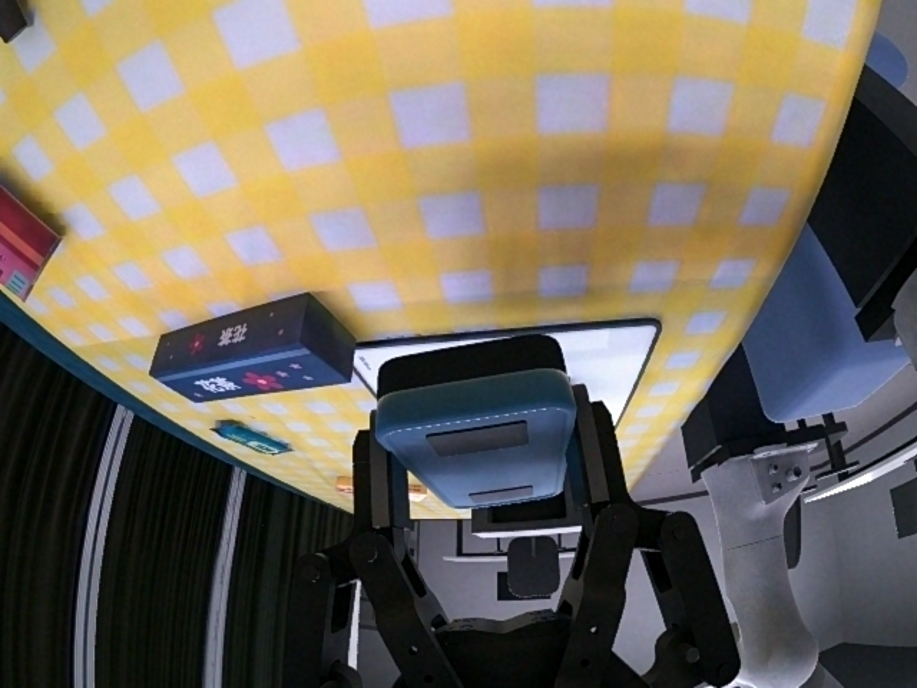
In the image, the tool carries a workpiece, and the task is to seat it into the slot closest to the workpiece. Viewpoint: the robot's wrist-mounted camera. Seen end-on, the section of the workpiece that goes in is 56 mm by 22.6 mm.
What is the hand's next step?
Swing the workpiece's back end 4.9 degrees left, pivoting on its leading end. Roll it 5.3 degrees clockwise, as seen from its back end. Move the workpiece 1.0 mm right and 2.9 mm up in the image. Then guide it straight in.
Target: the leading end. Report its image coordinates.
(503, 483)
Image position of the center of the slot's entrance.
(526, 505)
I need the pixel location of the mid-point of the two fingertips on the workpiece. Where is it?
(479, 415)
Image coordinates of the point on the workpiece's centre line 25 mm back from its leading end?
(498, 470)
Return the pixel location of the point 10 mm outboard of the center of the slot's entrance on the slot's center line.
(524, 503)
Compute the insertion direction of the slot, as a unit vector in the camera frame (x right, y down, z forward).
[0.27, 0.51, 0.82]
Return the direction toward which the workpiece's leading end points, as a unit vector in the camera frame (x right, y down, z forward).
[0.18, 0.54, 0.82]
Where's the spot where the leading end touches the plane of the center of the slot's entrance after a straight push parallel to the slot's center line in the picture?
(524, 509)
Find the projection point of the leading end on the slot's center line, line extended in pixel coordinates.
(504, 477)
